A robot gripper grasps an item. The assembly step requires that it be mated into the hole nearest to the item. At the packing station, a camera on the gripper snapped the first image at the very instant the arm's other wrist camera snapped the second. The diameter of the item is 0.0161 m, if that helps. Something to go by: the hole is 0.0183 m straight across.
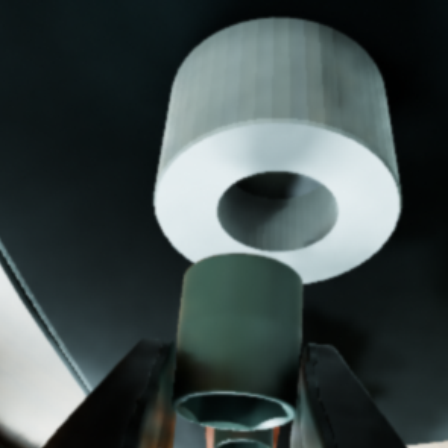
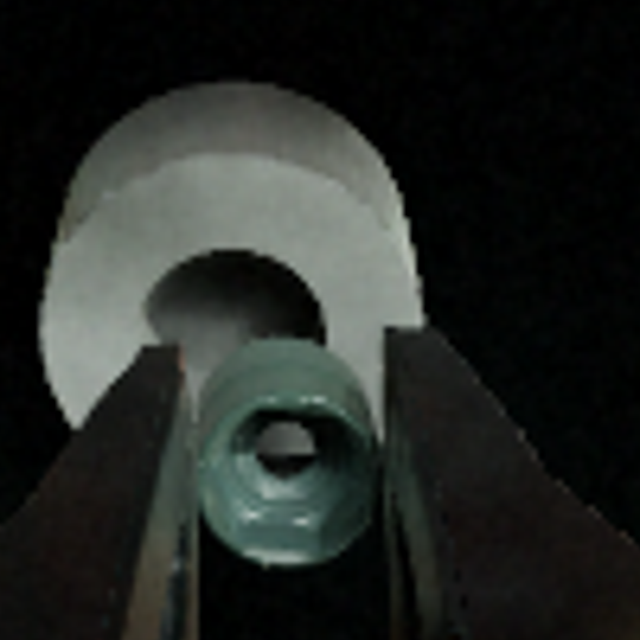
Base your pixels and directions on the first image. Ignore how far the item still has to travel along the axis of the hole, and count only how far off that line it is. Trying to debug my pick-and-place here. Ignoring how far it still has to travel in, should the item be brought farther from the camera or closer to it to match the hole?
Farther
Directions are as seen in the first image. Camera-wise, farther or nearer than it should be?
Nearer
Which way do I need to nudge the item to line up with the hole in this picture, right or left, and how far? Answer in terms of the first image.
Right, 4.6 mm
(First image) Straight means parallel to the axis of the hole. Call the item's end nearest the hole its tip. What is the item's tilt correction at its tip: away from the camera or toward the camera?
The tip needs 9° away from the camera.
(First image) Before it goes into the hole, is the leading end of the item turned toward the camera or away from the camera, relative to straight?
toward
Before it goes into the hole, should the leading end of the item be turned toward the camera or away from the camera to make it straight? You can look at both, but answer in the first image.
away
